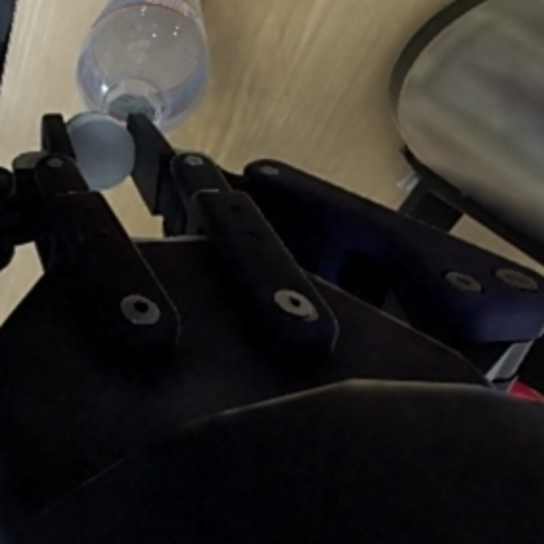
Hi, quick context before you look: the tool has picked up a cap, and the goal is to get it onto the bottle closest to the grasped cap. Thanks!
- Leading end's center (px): (92, 146)
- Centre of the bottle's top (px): (130, 116)
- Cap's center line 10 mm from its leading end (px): (97, 154)
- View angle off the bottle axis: 26.8°
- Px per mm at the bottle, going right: 2.6
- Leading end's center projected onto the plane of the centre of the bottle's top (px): (98, 128)
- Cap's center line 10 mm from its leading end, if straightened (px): (87, 160)

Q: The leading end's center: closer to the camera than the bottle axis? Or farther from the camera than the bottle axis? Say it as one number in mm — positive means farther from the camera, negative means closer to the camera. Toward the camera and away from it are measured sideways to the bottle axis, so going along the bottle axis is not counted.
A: 9.1

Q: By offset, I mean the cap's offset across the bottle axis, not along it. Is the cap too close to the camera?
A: No.

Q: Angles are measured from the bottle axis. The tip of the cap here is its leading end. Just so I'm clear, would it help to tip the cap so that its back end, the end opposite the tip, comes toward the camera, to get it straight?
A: No

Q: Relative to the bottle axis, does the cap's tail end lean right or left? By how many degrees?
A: 16.5° right

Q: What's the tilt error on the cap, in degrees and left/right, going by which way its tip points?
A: 16.5° left
